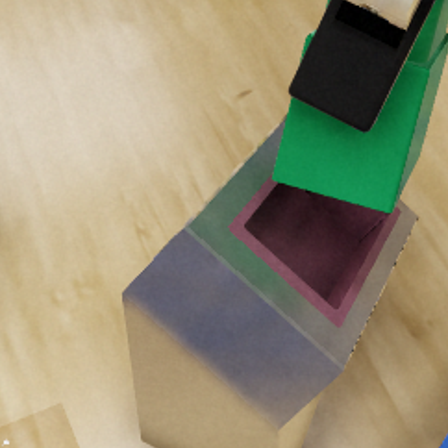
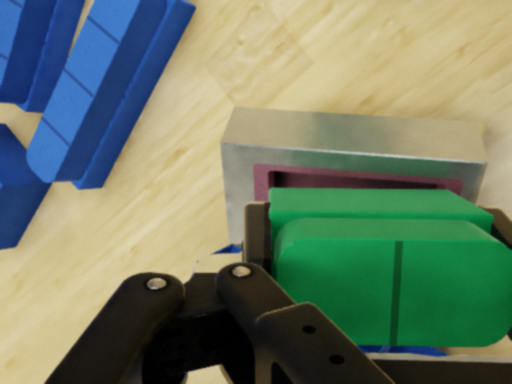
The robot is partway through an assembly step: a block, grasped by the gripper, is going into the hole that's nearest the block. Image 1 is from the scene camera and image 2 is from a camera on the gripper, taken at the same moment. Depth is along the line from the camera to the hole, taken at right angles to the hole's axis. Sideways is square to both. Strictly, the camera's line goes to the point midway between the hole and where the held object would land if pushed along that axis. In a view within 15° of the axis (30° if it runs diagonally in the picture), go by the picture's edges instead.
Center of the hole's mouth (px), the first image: (323, 218)
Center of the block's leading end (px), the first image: (352, 166)
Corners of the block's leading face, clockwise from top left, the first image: (319, 126), (420, 155), (391, 214), (270, 180)
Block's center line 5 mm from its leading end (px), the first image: (356, 149)
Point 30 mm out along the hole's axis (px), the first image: (394, 148)
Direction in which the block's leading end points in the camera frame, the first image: [-0.26, 0.94, 0.23]
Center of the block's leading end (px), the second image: (357, 232)
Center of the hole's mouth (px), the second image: (351, 210)
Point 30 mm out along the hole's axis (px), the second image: (347, 268)
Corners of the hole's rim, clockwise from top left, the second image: (268, 170), (446, 184), (430, 248), (269, 232)
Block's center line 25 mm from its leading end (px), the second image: (370, 253)
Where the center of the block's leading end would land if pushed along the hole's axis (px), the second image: (358, 202)
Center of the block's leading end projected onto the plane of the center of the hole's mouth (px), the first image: (314, 204)

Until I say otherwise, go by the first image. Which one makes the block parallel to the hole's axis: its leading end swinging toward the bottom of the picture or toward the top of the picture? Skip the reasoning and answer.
Up

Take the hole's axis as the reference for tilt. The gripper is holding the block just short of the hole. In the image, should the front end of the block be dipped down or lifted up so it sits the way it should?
up

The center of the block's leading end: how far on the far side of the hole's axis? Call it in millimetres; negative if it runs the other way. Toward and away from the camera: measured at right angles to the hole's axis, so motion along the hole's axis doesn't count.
2

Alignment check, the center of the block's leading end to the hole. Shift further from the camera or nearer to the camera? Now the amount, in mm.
2 mm nearer

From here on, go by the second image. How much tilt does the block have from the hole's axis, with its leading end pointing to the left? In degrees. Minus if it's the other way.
10

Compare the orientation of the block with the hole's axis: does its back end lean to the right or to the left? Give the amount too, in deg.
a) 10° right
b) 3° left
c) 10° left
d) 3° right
a
